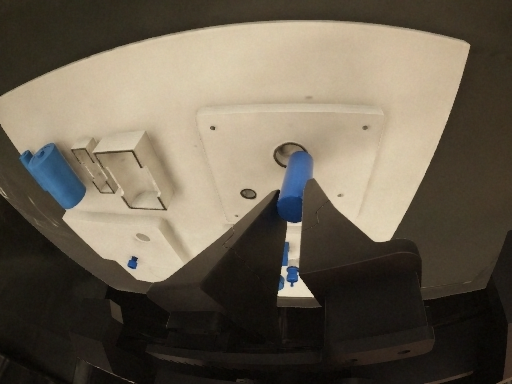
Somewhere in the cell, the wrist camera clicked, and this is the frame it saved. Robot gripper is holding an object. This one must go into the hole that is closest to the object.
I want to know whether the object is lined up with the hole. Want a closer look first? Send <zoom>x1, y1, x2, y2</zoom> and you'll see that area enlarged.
<zoom>220, 100, 390, 270</zoom>
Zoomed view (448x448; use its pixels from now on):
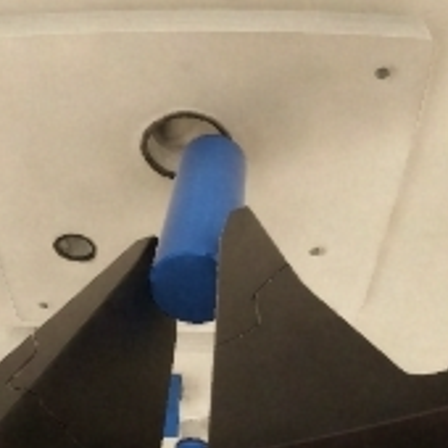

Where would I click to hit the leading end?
(213,164)

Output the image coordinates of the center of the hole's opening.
(186,147)

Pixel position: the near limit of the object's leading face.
(214,133)

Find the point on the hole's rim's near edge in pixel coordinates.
(185,117)

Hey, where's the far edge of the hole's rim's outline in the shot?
(186,175)

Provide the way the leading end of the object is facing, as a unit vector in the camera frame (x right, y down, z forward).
[0.21, -0.53, 0.82]

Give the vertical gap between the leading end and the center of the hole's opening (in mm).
5.6 mm

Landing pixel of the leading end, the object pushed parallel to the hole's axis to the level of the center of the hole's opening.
(212,148)

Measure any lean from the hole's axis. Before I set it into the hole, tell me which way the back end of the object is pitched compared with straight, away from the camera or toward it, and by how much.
Toward the camera by 17°

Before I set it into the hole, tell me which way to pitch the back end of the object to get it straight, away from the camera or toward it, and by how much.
Away from the camera by 17°

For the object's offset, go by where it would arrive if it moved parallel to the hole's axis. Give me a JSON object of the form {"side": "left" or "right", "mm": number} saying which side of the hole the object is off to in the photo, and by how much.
{"side": "right", "mm": 6.3}

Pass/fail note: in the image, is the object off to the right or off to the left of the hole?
Off to the right

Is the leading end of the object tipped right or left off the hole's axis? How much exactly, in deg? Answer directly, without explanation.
Right, 5 degrees

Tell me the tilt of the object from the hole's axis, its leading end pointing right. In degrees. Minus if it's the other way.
5
